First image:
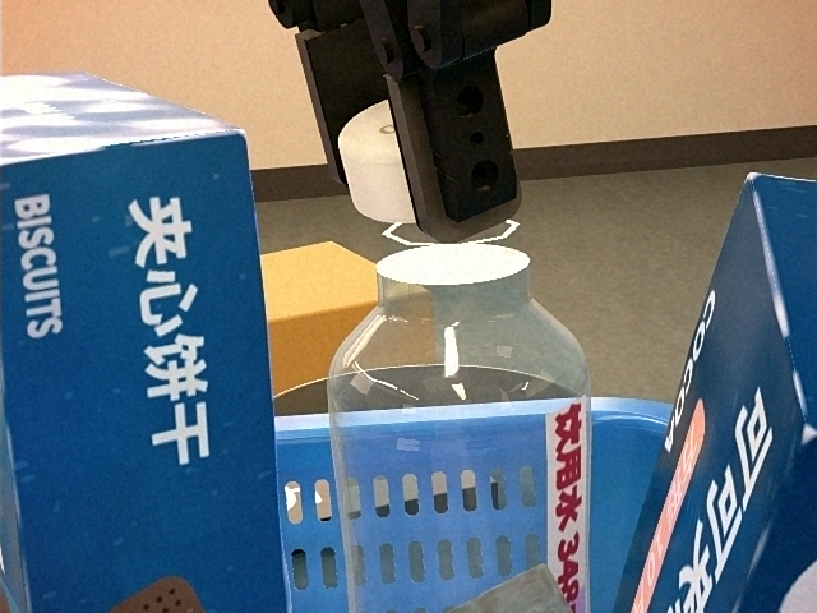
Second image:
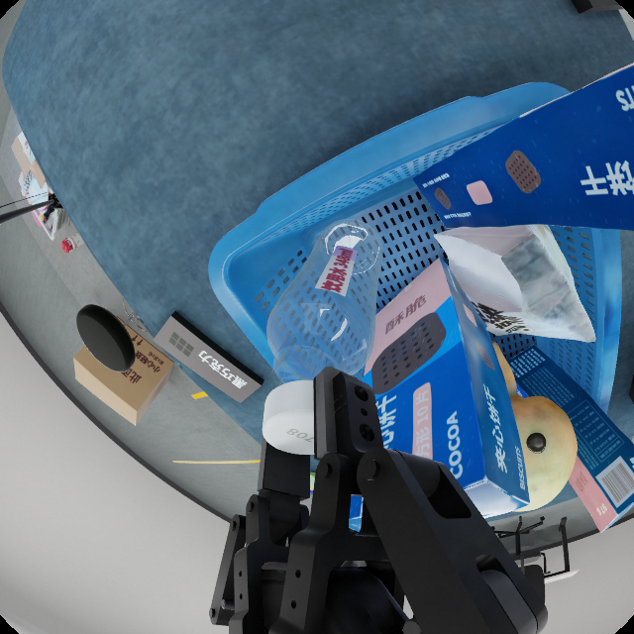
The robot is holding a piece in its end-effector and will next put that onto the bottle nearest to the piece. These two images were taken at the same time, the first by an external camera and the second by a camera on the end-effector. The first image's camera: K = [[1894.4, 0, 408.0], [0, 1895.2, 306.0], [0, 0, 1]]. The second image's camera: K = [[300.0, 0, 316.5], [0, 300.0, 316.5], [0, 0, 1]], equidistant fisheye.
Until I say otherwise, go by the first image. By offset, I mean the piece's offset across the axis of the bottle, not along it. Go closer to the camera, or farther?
Farther.

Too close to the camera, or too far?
Too close.

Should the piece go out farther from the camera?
Yes

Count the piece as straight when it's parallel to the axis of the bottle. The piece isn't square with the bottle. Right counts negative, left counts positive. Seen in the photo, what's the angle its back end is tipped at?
9.3°

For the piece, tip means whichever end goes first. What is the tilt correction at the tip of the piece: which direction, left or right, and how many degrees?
Left, 9.3°

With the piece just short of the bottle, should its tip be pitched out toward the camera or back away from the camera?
Out toward the camera

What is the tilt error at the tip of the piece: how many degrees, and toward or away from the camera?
11.4° away from the camera

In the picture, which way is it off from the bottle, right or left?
left
